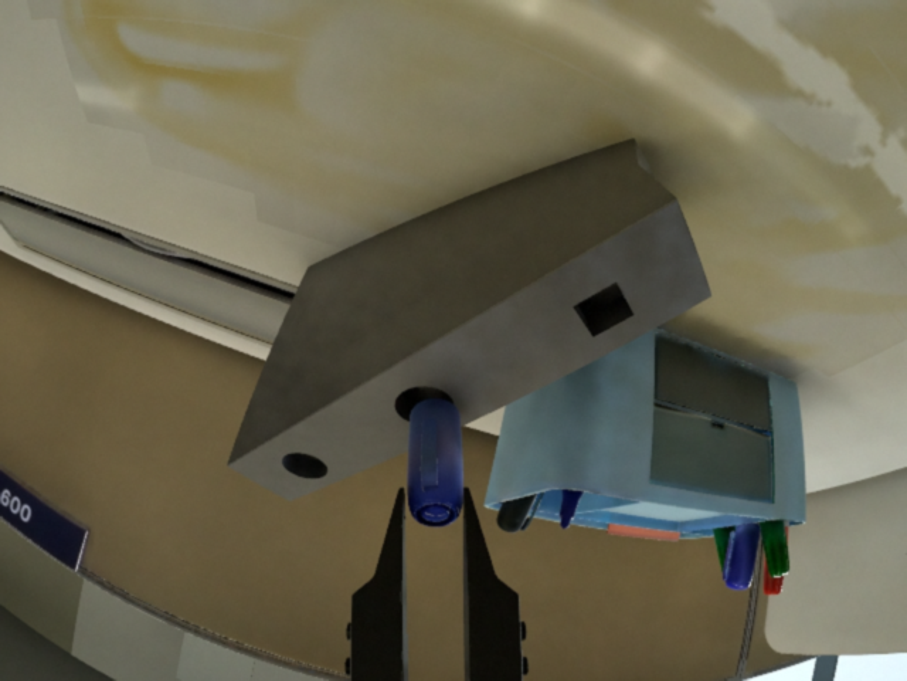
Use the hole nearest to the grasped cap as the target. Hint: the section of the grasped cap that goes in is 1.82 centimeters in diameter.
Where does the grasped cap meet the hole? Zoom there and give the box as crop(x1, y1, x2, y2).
crop(370, 340, 580, 550)
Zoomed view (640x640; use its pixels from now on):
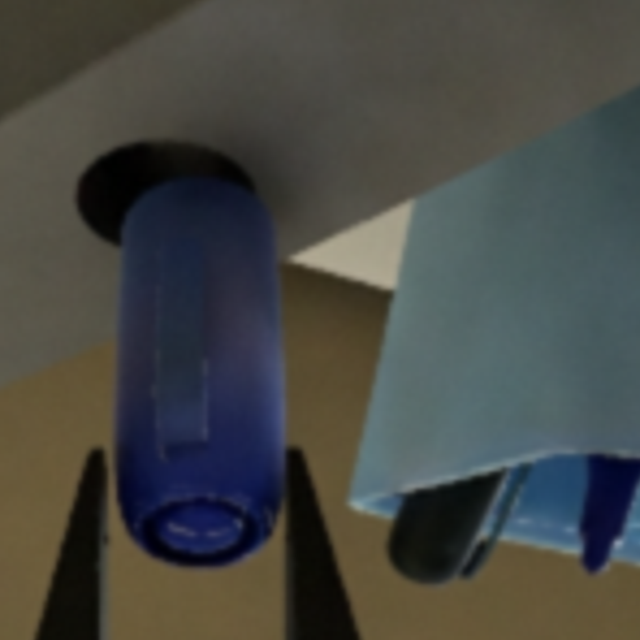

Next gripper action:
Tilt the grasped cap's rear end 10° farther from the camera, pivoting on its leading end. Shift the grasped cap 4 mm left and 2 mm closer to the camera. Then slide it straight in.
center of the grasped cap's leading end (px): (199,232)
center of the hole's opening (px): (166,202)
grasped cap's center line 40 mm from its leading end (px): (199,501)
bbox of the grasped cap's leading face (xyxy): [122, 172, 275, 287]
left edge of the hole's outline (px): (75,199)
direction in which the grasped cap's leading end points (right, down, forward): [-0.03, -0.52, 0.86]
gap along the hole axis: 3 mm
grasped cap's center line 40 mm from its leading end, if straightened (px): (196,536)
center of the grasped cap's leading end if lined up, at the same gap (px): (165,220)
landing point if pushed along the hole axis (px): (199,214)
